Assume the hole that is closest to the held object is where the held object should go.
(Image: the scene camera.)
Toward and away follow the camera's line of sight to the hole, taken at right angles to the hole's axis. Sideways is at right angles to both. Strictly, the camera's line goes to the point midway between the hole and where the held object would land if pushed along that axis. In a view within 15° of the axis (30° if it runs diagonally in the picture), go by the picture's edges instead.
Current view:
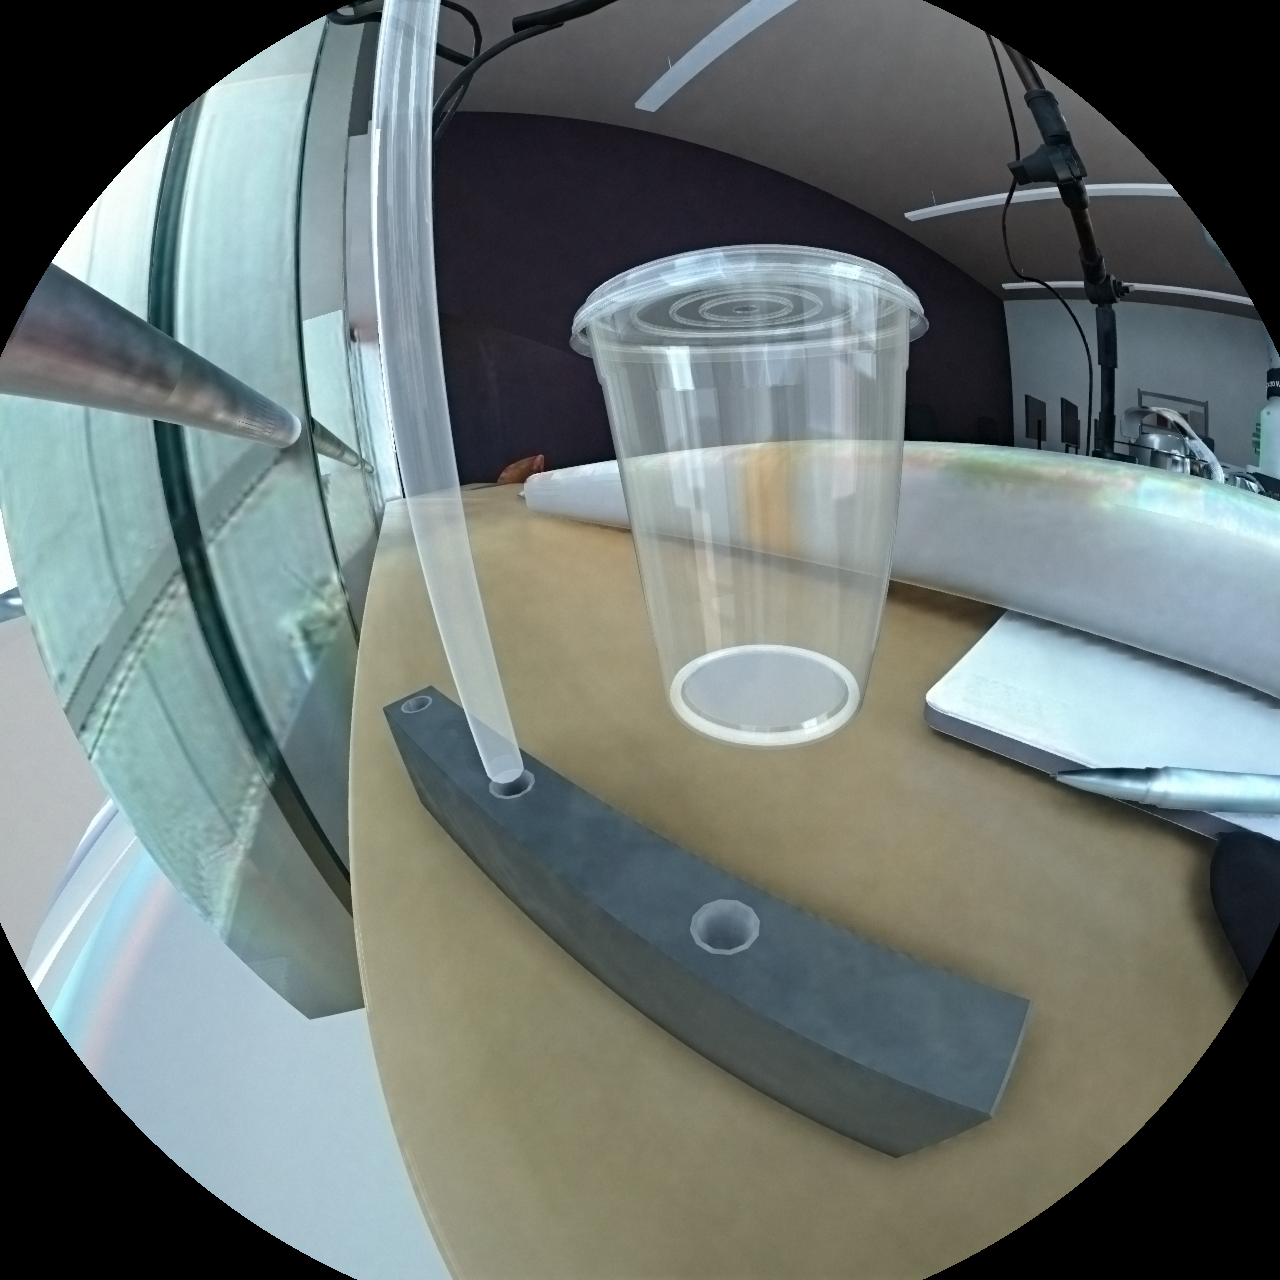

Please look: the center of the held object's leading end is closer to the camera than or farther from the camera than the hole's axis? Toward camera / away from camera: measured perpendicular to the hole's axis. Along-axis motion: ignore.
Closer
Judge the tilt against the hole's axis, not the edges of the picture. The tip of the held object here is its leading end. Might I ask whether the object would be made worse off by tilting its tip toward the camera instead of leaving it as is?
No
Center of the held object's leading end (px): (505, 768)
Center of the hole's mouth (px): (511, 783)
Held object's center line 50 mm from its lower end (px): (422, 432)
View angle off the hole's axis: 53.0 degrees
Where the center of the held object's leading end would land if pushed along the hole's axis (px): (514, 796)
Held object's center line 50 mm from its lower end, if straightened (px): (428, 429)
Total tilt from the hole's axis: 12.9 degrees
